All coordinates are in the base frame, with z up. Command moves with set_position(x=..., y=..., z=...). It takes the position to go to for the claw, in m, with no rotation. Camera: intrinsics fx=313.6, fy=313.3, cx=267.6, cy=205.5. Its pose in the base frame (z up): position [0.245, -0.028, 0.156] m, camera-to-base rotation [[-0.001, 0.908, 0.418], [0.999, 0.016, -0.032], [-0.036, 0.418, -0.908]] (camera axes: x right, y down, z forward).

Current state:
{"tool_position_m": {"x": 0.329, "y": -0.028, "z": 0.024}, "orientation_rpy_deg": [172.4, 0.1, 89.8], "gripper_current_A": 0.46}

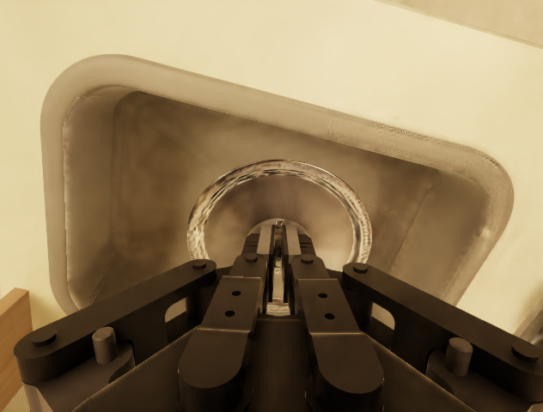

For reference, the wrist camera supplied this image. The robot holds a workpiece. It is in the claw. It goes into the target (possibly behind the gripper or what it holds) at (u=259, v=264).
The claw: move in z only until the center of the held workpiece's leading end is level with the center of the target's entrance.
set_position(x=0.329, y=-0.028, z=0.019)

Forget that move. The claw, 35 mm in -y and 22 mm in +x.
set_position(x=0.351, y=-0.063, z=0.024)
